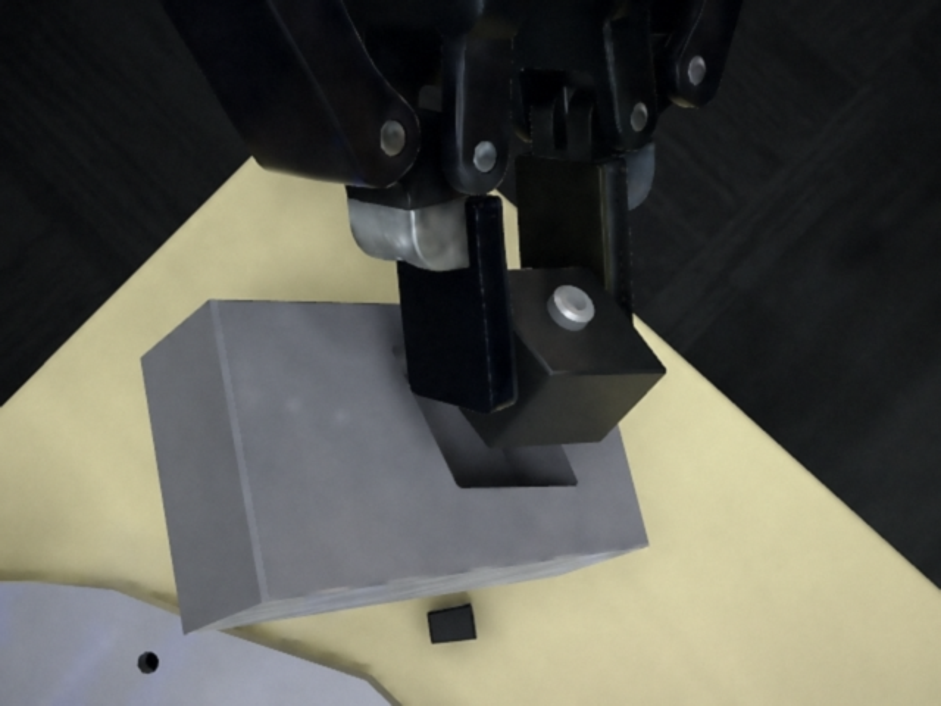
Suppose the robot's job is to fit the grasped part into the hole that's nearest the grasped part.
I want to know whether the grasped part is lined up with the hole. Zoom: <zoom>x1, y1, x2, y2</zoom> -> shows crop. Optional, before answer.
<zoom>300, 250, 740, 690</zoom>
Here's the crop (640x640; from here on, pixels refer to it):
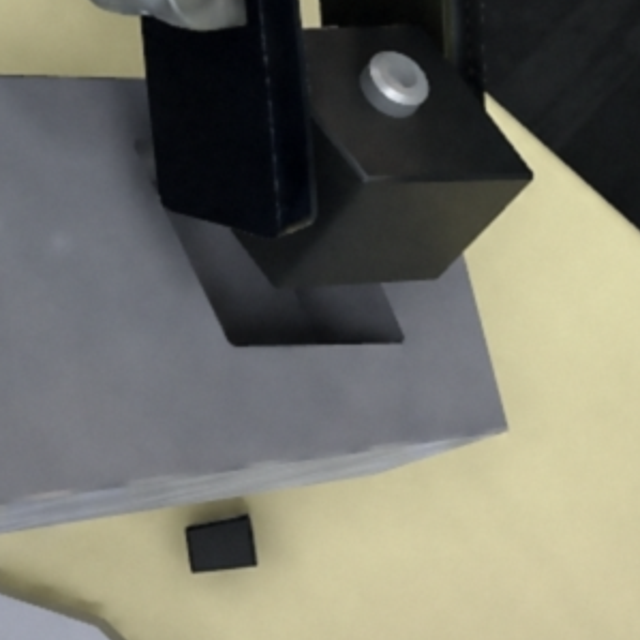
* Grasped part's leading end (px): (302, 214)
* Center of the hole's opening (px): (273, 244)
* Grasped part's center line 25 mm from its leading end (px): (395, 102)
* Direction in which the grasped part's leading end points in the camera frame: [-0.42, 0.56, 0.71]
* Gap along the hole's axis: 6.4 mm
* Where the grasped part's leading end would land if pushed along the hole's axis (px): (273, 229)
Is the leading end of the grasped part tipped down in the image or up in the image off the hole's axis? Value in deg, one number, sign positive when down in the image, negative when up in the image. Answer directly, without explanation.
16.0
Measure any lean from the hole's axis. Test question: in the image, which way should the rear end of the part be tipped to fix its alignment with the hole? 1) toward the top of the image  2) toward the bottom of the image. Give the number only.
2
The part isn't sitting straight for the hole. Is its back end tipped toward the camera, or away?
Toward
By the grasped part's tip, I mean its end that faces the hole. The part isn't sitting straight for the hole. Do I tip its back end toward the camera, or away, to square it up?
Away
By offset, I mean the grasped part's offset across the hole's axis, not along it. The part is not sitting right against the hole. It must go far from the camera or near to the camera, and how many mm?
Near to the camera, by 1.2 mm.
